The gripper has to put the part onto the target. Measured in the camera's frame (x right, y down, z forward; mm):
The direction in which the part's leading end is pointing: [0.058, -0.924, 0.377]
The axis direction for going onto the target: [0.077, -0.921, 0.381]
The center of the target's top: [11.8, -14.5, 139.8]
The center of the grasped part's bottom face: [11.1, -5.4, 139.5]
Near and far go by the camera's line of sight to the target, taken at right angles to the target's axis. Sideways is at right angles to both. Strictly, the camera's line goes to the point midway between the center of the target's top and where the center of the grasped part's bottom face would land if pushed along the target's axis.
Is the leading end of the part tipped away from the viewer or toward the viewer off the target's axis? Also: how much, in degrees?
0°
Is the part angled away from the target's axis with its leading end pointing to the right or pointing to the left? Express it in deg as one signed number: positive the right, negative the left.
-1
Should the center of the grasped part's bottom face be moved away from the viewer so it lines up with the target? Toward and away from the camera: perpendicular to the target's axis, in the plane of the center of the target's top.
no
